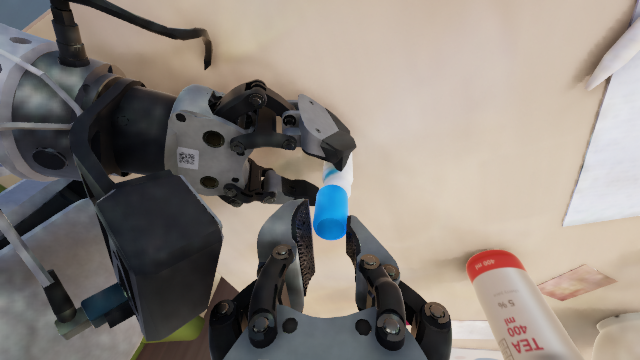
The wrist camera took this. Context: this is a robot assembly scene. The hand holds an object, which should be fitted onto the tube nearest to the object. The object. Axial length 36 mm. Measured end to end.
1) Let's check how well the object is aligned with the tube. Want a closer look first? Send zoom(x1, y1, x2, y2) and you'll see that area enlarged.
zoom(270, 150, 370, 250)
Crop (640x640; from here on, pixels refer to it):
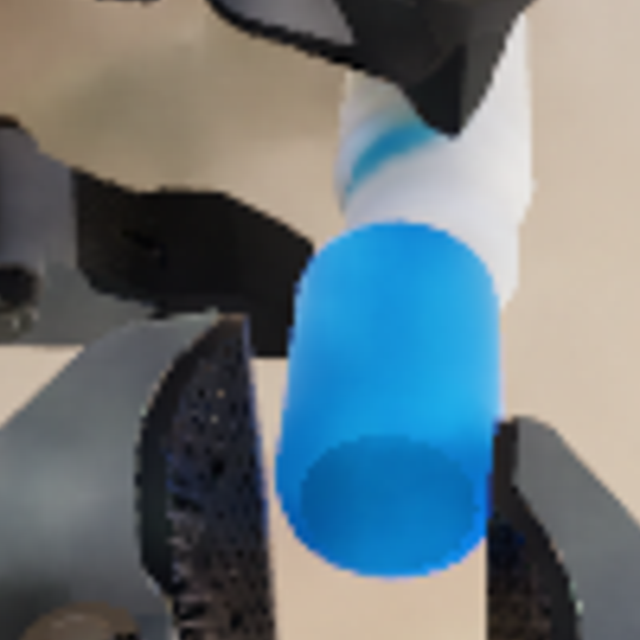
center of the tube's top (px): (428, 275)
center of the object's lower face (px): (397, 305)
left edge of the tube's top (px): (339, 270)
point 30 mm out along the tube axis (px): (421, 460)
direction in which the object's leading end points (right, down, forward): [0.07, -0.50, 0.86]
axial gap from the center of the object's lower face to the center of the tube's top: 2.8 mm
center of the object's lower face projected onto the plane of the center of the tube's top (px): (398, 290)
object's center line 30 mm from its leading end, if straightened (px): (386, 494)

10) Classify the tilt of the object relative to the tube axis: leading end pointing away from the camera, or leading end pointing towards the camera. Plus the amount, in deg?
away, 8.0°

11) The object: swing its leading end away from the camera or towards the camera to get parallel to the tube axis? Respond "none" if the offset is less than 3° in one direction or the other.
towards

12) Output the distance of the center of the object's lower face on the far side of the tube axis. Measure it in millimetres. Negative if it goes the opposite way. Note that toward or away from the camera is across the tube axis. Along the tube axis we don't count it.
2.7

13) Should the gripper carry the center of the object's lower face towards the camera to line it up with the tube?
yes

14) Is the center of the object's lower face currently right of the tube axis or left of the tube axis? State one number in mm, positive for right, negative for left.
-3.6

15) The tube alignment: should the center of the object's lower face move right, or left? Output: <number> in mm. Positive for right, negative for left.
3.6
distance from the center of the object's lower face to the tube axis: 4.5 mm
